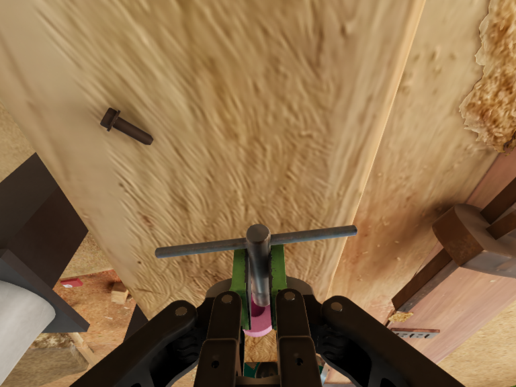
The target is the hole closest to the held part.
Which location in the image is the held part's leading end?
[262, 297]

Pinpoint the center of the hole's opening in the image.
[254, 305]

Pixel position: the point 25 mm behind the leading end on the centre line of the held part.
[261, 280]

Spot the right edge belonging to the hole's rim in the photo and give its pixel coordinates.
[265, 305]

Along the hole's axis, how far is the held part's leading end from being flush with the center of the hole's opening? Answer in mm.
Unclear when looking along the axis: about 0 to 21 mm. A look from the side would settle it.

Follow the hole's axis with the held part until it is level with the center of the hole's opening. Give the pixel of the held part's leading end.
[262, 298]

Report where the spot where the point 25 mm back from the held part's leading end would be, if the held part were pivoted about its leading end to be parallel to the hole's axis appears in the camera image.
[262, 288]

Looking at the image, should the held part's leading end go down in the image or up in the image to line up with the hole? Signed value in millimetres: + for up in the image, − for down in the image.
-4.9

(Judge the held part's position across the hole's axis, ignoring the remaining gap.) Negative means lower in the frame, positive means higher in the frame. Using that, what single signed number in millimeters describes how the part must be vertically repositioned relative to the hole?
-4.9 mm

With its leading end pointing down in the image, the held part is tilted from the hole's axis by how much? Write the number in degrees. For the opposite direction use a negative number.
+12

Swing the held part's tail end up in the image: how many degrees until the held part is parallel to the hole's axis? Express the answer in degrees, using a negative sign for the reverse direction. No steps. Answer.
-12

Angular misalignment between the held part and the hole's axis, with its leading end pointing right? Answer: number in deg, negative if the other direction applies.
+1
